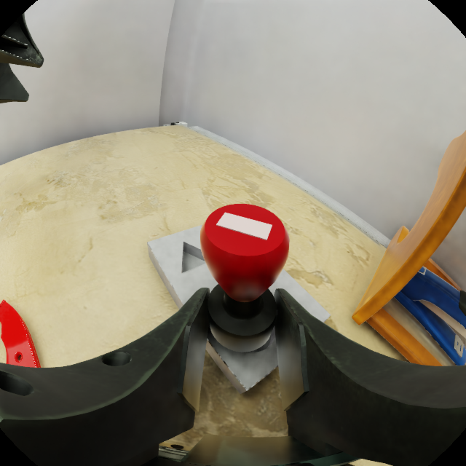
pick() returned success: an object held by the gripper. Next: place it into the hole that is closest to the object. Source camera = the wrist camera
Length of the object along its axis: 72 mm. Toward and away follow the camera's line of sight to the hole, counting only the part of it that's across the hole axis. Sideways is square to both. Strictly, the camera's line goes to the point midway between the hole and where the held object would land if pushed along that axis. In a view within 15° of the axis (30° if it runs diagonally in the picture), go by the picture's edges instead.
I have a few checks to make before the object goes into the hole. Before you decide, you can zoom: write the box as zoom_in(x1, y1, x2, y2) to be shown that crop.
zoom_in(160, 210, 400, 450)
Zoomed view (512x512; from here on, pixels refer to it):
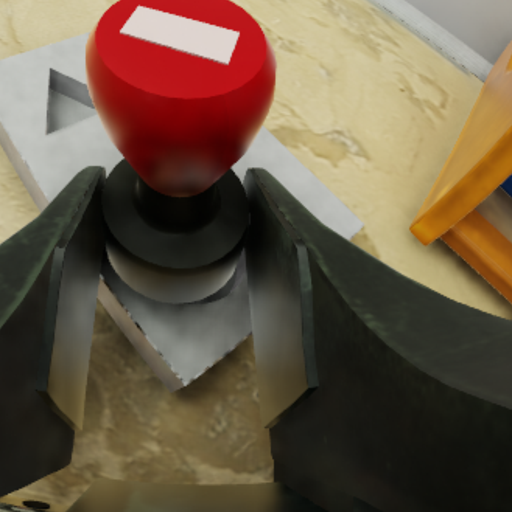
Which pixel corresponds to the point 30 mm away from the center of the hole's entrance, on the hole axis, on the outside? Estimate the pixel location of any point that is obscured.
[214, 189]
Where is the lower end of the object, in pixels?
[171, 241]
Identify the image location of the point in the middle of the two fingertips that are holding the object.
[174, 163]
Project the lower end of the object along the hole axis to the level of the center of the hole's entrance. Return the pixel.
[168, 248]
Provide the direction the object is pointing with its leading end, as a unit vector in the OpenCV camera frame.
[0.03, 0.78, 0.62]
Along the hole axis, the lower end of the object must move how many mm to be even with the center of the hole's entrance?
4.9 mm
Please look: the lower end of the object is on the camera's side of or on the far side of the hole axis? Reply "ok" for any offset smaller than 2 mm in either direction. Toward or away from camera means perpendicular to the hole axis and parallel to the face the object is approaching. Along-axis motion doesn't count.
Camera's side
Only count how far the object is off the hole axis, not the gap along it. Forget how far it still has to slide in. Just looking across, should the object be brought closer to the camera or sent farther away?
farther away
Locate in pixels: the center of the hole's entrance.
[186, 241]
